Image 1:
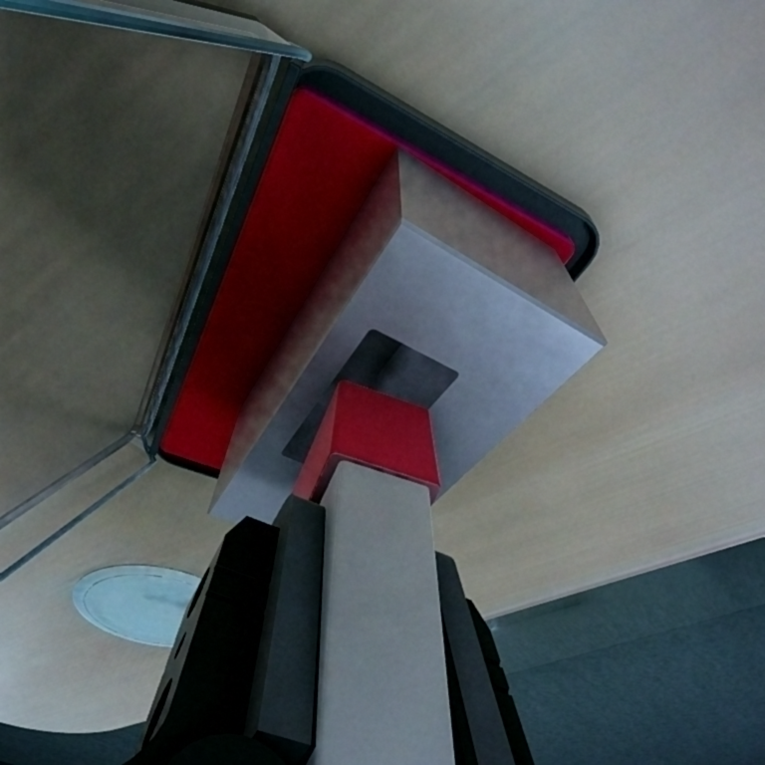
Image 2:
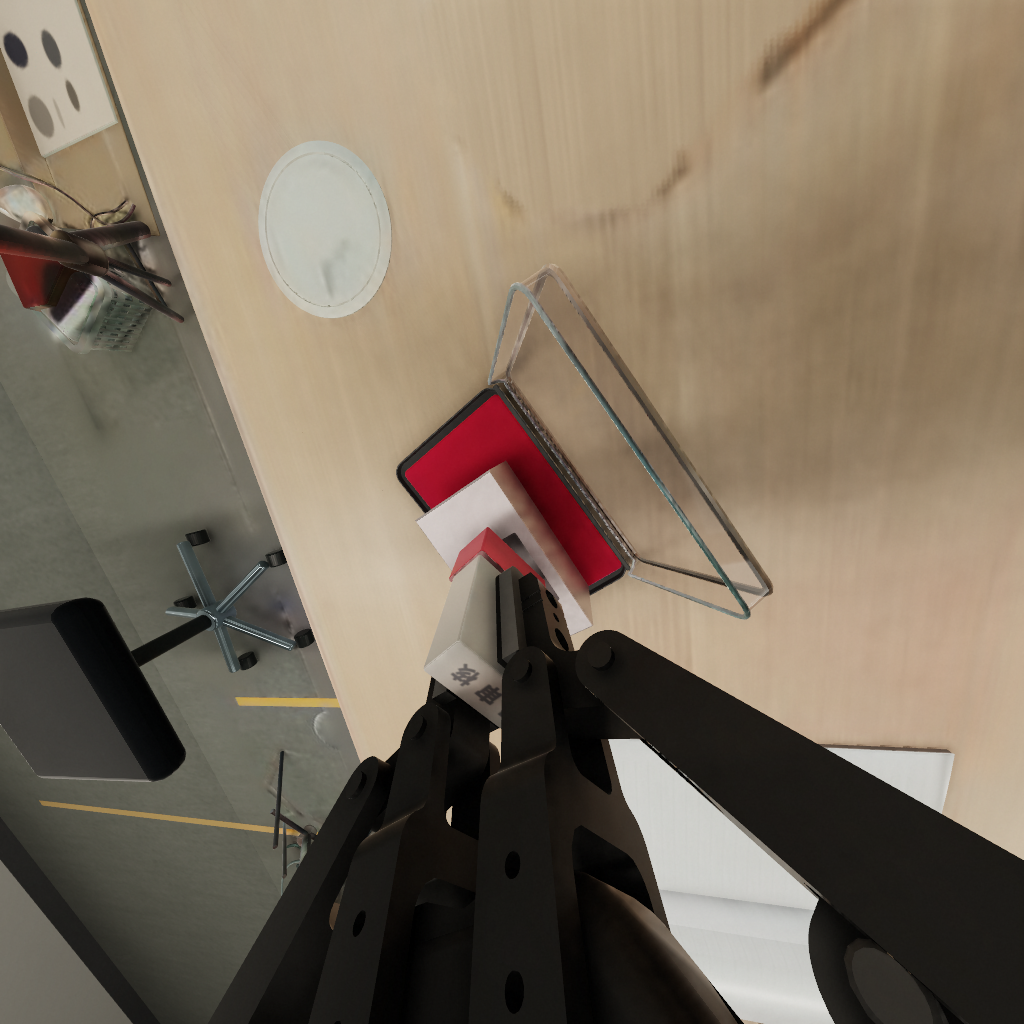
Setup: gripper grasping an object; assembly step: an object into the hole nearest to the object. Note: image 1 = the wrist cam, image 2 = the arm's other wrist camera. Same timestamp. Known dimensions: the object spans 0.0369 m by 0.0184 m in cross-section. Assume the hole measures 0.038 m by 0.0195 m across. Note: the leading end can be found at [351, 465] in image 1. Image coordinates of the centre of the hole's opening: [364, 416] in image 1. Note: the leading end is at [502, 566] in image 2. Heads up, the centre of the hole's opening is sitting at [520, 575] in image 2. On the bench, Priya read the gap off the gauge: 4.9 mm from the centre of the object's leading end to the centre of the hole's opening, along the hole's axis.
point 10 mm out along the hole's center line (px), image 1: [362, 453]
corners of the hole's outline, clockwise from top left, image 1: [371, 327], [461, 373], [359, 485], [279, 454]
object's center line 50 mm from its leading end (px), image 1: [334, 729]
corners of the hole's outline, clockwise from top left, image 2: [480, 552], [514, 531], [560, 599], [525, 616]
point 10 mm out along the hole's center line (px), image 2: [516, 586]
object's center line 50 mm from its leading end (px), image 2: [493, 652]
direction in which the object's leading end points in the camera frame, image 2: [0.03, -0.34, 0.94]
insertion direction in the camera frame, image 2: [0.17, -0.26, 0.95]
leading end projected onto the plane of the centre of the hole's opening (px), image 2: [504, 562]
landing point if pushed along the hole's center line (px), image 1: [352, 448]
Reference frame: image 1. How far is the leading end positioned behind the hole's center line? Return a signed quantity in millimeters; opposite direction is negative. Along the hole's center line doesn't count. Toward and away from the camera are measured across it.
9.3
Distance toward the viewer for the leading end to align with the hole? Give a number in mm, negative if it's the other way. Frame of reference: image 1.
9.3
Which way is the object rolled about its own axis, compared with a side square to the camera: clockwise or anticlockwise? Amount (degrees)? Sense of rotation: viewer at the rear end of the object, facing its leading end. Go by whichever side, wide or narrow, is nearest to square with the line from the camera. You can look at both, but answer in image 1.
clockwise, 18°
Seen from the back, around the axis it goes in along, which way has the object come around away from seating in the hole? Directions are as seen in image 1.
Counterclockwise
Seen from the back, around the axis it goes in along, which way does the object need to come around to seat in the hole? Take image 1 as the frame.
Clockwise
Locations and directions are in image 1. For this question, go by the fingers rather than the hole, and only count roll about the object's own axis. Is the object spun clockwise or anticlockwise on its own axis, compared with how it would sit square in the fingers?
anticlockwise
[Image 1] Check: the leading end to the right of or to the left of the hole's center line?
left
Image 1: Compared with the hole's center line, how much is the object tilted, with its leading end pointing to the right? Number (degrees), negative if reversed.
0
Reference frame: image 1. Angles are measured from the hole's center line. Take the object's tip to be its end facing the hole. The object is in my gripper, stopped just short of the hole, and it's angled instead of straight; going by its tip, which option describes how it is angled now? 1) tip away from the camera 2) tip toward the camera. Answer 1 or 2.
1
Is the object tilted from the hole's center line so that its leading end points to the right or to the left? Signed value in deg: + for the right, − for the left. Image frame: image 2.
-9
